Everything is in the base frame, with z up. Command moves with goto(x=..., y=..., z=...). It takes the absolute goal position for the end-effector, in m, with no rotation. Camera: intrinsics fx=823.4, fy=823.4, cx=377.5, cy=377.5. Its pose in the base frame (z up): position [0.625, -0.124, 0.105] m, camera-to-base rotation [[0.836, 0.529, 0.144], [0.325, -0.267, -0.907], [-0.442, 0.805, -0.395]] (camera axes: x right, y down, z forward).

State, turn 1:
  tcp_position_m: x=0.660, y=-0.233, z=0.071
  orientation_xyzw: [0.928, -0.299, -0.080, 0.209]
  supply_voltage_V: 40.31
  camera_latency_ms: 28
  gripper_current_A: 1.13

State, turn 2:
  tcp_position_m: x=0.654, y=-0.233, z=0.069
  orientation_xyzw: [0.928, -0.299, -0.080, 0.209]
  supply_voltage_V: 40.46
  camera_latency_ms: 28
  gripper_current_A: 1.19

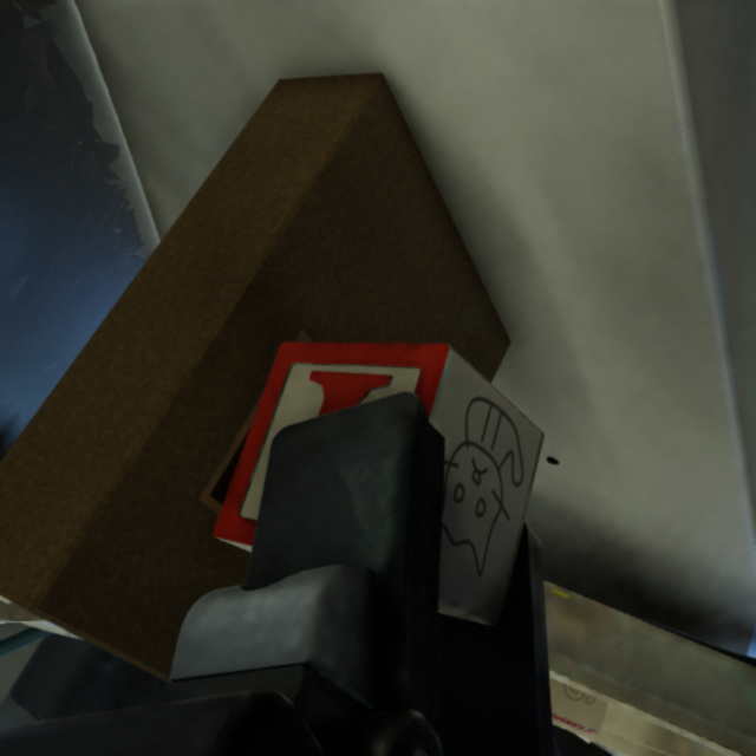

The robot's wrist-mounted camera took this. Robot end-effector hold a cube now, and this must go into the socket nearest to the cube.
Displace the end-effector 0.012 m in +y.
goto(x=0.654, y=-0.221, z=0.069)
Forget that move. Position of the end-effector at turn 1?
x=0.660, y=-0.233, z=0.071
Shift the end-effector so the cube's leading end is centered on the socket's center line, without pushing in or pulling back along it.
goto(x=0.665, y=-0.243, z=0.062)
